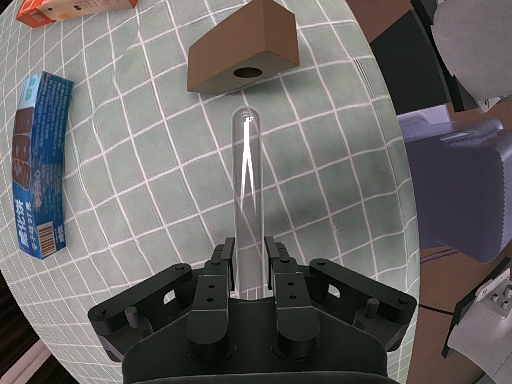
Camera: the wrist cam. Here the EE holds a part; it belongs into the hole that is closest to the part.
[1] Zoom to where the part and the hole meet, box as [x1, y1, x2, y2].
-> [130, 30, 340, 240]
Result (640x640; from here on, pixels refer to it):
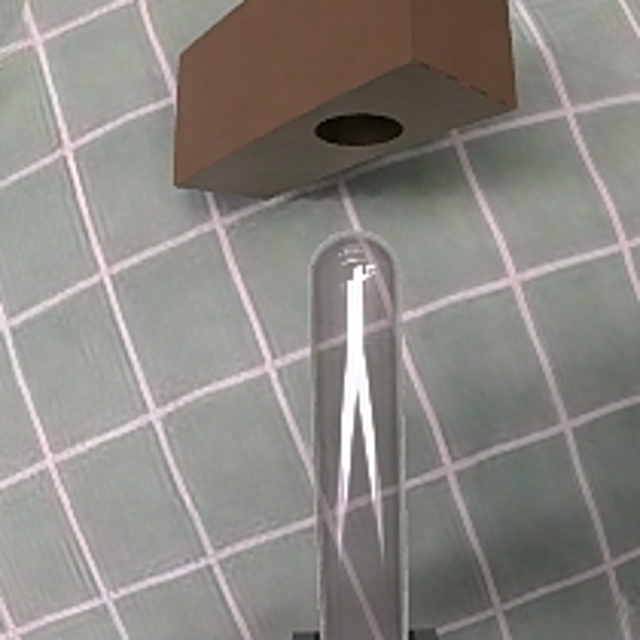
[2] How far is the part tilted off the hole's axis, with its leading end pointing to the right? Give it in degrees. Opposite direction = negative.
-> 0.0
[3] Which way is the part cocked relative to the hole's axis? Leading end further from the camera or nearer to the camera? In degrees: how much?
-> 0.0 degrees
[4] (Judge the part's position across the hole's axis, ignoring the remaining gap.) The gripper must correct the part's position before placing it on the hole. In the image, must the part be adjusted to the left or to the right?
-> To the right
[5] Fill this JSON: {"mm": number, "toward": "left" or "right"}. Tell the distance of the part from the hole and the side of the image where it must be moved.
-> {"mm": 1.7, "toward": "right"}
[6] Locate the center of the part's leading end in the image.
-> (353, 231)
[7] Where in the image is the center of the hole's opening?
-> (359, 130)
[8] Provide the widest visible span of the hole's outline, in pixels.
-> 90
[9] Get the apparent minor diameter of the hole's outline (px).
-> 32
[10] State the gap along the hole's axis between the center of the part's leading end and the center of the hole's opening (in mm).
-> 25.3
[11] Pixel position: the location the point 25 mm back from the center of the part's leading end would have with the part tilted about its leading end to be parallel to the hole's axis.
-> (355, 347)
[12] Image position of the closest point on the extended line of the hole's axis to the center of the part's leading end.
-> (361, 236)
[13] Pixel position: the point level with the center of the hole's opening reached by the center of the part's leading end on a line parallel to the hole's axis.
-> (351, 123)
